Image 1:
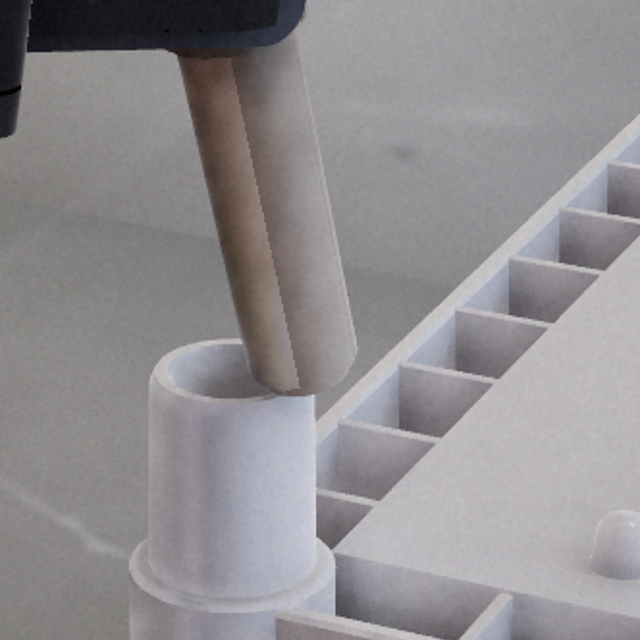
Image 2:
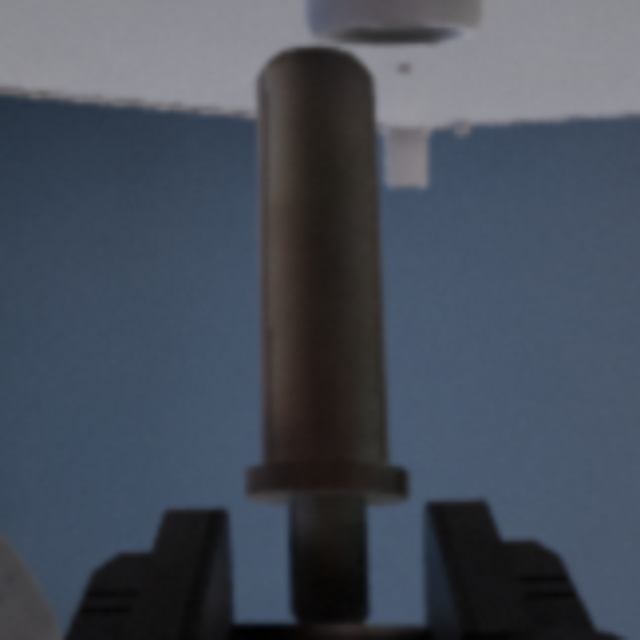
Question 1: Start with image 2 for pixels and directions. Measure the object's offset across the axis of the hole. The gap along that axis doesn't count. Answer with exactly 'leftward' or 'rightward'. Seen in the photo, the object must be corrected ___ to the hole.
rightward
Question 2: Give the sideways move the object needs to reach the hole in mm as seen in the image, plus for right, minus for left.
+9.3 mm
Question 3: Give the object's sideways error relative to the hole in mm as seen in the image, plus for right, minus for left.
-9.3 mm
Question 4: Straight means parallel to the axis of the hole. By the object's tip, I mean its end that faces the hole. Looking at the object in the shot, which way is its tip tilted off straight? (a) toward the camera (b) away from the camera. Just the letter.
b
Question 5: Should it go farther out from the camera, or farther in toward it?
Farther in toward the camera, 4.7 mm.
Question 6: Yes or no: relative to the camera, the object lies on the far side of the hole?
Yes
